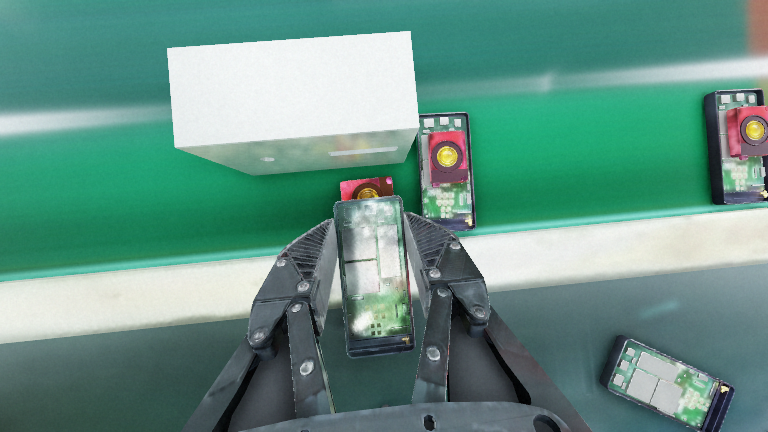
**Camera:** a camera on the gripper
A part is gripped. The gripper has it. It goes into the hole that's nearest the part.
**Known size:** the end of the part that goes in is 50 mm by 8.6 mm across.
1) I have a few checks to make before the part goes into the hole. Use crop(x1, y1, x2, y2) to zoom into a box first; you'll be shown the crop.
crop(170, 92, 510, 432)
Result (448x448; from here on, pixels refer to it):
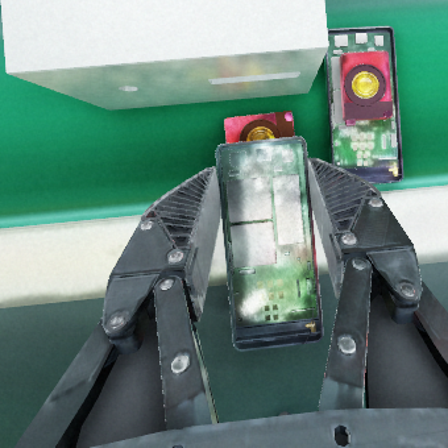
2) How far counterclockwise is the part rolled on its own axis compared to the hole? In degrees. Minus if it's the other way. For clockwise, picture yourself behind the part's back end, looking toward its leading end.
0
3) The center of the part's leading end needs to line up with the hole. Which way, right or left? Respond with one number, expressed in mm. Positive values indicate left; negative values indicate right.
0.1
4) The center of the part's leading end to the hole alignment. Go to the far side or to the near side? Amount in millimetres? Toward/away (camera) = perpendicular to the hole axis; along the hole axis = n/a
Unclear from this view: somewhere between 4.0 mm to the near side and 7.0 mm to the far side. I'd look again from closer, or from another side.
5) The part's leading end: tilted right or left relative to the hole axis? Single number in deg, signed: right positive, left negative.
-1
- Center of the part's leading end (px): (260, 140)
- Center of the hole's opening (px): (254, 78)
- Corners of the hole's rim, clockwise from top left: (207, 79), (300, 71), (298, 77), (211, 84)
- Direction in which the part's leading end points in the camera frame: [-0.10, -0.99, 0.00]
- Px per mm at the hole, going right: 1.8
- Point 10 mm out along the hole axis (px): (256, 95)
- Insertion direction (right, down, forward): [-0.09, -1.00, 0.02]
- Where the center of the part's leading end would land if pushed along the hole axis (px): (254, 76)
